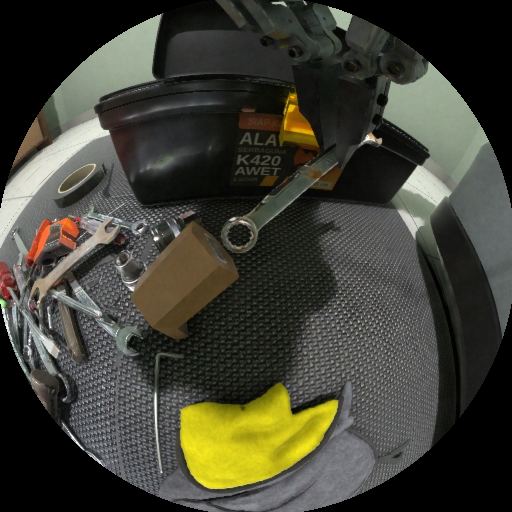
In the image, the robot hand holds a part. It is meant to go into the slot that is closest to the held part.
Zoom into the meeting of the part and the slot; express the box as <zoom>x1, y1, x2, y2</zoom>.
<zoom>160, 140, 330, 310</zoom>
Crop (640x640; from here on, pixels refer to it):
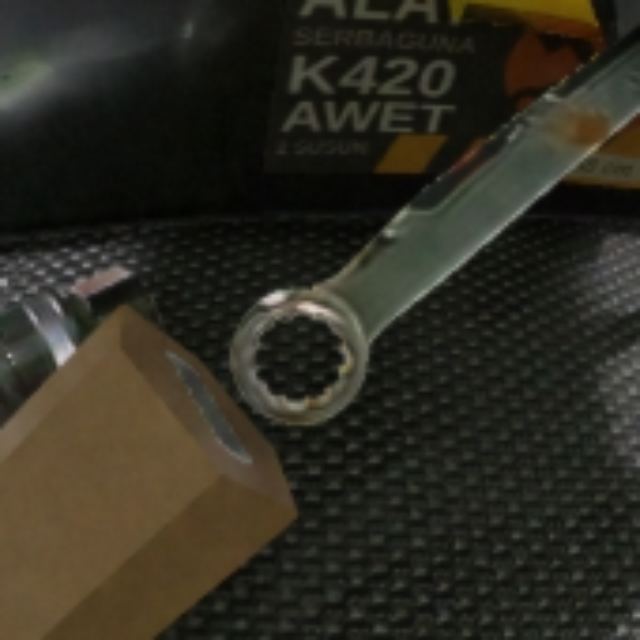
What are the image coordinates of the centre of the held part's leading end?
(247, 401)
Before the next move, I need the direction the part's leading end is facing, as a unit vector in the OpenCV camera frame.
[-0.75, 0.66, -0.06]
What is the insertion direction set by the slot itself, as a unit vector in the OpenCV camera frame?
[-0.76, 0.65, 0.08]
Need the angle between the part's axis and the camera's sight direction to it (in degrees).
88
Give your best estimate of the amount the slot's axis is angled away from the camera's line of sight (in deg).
77
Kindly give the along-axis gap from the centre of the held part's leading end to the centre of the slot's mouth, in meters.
0.004
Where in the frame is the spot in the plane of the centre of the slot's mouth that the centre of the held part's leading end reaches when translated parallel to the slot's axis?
(221, 424)
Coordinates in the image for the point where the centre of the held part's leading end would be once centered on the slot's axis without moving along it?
(233, 383)
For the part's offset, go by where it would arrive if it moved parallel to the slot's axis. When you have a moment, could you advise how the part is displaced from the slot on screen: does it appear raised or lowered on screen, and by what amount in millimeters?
Lowered, 3 mm
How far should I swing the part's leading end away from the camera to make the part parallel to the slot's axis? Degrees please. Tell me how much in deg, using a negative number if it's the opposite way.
8
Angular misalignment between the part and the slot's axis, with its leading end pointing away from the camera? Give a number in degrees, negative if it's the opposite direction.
-8
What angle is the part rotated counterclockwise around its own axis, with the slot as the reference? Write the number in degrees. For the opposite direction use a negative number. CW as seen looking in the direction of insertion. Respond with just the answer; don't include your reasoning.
29
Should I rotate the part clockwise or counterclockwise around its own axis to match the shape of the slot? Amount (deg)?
29° clockwise
